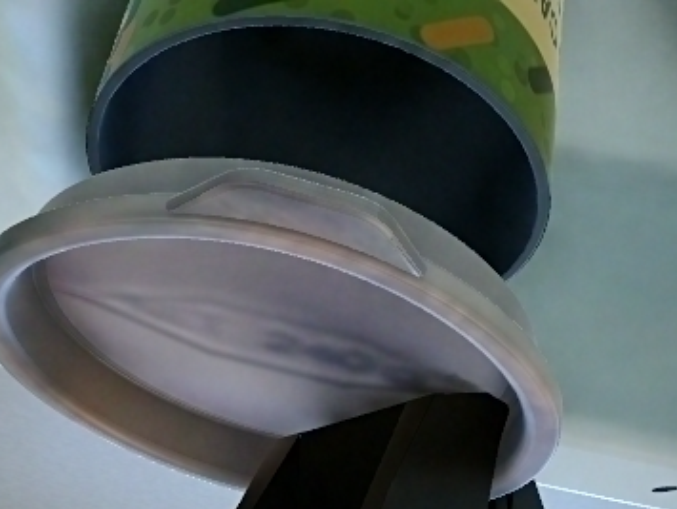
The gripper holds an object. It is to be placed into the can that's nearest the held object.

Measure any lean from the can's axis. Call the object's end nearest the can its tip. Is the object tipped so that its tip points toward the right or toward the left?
Its tip points toward the right.
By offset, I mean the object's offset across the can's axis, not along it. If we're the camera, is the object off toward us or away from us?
toward us
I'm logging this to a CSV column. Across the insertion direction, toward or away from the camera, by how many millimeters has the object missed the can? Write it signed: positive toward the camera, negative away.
13.0
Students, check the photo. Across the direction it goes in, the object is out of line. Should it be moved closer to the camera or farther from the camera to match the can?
Farther
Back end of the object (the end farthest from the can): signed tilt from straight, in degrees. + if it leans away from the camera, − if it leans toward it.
4°
